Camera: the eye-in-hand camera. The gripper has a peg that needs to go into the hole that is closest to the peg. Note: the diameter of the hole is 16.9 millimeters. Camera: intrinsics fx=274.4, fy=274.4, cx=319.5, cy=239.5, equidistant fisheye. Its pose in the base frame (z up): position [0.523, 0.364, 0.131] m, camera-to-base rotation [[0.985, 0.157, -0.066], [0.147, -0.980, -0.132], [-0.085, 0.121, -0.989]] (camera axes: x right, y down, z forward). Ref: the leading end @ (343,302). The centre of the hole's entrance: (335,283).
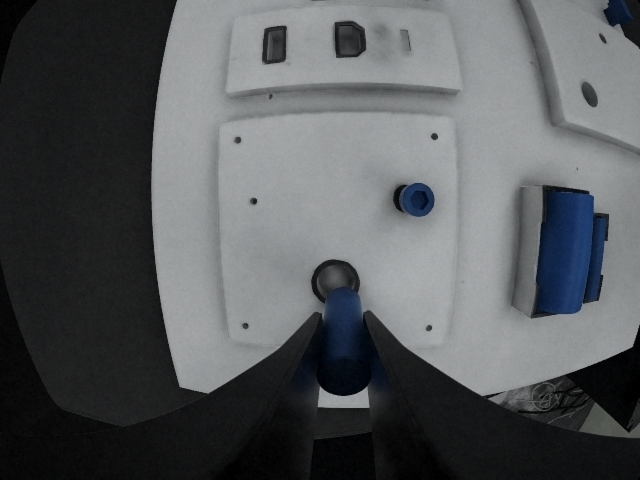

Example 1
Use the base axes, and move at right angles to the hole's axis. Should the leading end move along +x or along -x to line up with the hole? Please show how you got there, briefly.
Move right ≈ -3.8 mm, along [0.99, 0.11, 0.00]
Move to the far side ≈ -8.0 mm, along [0.11, -0.99, 0.00]
x: -3.8 × 0.99 + -8.0 × 0.11 = -4.6 mm
Final answer: -x
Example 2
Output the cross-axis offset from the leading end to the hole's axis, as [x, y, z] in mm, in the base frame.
[-4.7, 7.6, 0.0]
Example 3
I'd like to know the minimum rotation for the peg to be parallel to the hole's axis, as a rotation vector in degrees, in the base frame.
[-6, -1, 0]
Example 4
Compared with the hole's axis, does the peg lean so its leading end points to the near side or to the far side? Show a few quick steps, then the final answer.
If it were straight, the peg would be seen about 20° from end-on
It's seen about 26° from end-on
Its tail end leans 26 - 20 = 6° to the far side, so its leading end points to the near side
Final answer: Near side
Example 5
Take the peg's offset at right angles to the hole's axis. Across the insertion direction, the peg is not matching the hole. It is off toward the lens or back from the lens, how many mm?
Back from the lens, 8.0 mm.
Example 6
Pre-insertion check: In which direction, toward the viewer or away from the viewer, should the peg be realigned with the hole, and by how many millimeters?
Toward the viewer, 8.0 mm
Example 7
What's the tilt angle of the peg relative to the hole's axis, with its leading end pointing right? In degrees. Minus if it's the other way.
0
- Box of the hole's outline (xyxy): [316, 265, 354, 301]
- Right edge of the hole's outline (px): (354,284)
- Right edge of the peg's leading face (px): (360,303)
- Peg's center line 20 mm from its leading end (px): (342,325)
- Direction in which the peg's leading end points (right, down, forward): [0.08, -0.23, 0.97]
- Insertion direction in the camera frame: [0.09, -0.12, 0.99]
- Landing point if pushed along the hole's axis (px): (343,300)
